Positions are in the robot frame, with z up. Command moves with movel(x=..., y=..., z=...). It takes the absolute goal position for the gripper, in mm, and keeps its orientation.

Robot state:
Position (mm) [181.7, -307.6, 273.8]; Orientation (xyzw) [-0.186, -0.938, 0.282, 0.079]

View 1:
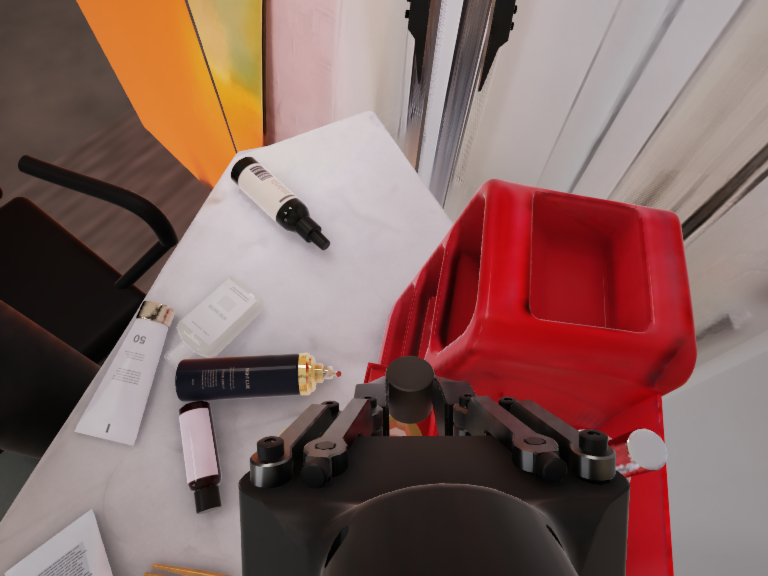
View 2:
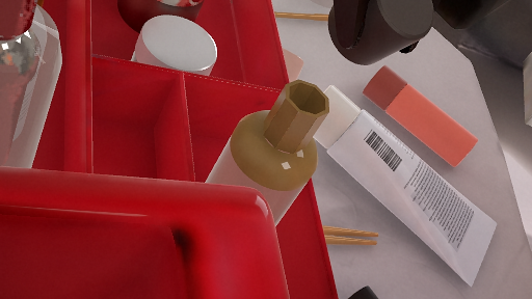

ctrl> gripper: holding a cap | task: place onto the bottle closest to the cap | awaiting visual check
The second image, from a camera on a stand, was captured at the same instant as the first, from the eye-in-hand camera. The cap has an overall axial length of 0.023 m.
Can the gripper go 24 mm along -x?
movel(x=157.7, y=-307.6, z=273.8)
